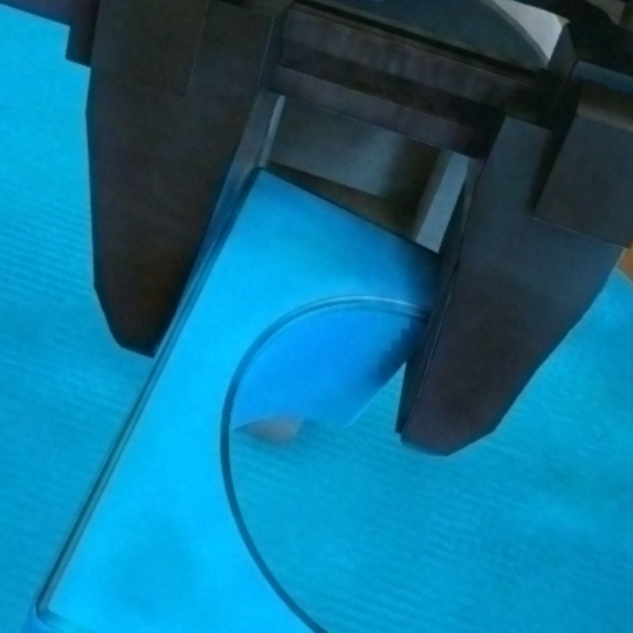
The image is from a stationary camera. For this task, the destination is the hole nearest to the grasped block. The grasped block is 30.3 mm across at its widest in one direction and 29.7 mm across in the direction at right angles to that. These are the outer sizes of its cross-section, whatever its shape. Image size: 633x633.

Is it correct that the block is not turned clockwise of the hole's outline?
No
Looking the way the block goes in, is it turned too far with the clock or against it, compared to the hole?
With it
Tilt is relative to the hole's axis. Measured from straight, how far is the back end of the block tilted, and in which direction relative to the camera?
7°, away from the camera
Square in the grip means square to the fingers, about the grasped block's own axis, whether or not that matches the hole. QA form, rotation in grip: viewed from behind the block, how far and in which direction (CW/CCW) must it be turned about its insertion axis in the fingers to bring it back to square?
11° CCW
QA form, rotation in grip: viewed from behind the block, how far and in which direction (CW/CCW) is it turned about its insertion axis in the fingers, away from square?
11° CW
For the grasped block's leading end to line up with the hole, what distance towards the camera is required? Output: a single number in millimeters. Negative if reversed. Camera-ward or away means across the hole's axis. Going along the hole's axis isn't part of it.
-2.1
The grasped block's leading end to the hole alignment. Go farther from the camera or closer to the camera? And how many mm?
Farther, 2.1 mm
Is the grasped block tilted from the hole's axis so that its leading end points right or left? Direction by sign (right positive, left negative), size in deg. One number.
3
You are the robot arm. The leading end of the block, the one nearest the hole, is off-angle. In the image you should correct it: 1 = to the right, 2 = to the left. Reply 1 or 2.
2
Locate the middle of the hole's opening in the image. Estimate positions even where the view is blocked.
(351, 166)
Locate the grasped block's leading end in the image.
(315, 274)
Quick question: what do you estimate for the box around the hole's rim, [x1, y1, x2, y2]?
[247, 61, 467, 259]
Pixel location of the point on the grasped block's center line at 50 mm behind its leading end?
(187, 617)
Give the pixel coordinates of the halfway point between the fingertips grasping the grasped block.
(292, 356)
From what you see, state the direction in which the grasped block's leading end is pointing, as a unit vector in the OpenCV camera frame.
[0.27, -0.64, 0.72]
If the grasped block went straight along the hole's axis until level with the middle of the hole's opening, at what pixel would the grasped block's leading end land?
(350, 155)
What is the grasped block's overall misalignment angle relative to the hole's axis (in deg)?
7°
